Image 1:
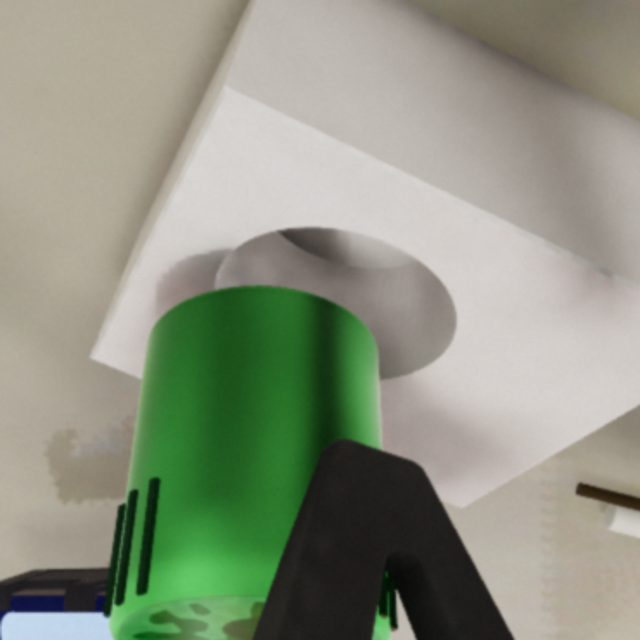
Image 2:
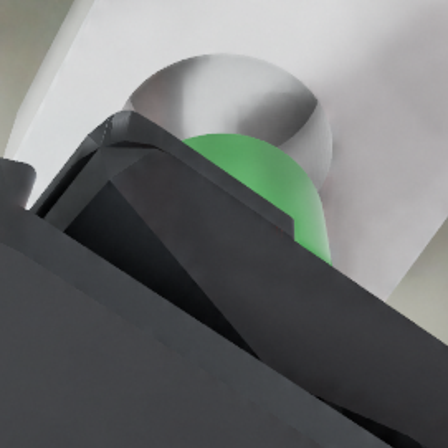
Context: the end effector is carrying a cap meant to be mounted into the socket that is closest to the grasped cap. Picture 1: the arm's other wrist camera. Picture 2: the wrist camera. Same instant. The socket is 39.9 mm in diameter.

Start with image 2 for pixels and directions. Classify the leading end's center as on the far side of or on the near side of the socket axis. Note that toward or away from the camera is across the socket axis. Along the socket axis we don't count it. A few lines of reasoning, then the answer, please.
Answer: Image 2: leading end at [221, 227], socket at [223, 150]
Image 1: leading end at [262, 356], socket at [333, 311]
Let g be the gap along the axis, d the offset away from image 2's camera, and s the offset to the right in image 2
s ≈ 0.1 mm
In image 2 it looks 13.8 mm out along the axis: 0.54 g + 0.84 d = 13.8
In image 1 it looks 9.4 mm out along the axis: 0.8 g + 0.08 d + 0.6 s = 9.4
Solving: g = 10.7 mm, d = 9.5 mm
So: Far side
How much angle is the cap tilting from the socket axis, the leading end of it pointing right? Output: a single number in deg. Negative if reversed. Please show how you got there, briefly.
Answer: Leading end at [221, 227]
10 mm back along its center line: [221, 253]
If it were straight, that would be at [221, 263]
The difference has a component of 0.0 px left
At about 5.88 px/mm, that's 0.0 / 5.88 = 0.0 mm
Its tail end leans asin(0.0 / 10) = 0° that way
So: 0
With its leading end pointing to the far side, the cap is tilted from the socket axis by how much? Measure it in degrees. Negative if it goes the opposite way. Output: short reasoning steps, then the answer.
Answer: Leading end at [221, 227]
10 mm back along its center line: [221, 253]
If it were straight, that would be at [221, 263]
The difference has a component of 8.5 px to the near side
At about 4.7 px/mm, that's 8.5 / 4.7 = 1.8 mm
Its tail end leans asin(1.8 / 10) = 10° that way, so its leading end points to the far side
So: 10
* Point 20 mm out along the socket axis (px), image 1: [310, 415]
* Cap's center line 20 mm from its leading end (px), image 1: [257, 469]
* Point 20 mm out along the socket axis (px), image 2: [221, 214]
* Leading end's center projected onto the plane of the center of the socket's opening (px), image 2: [222, 193]
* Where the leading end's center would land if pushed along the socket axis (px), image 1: [276, 304]
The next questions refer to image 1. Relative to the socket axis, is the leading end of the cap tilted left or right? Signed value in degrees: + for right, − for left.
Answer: -10
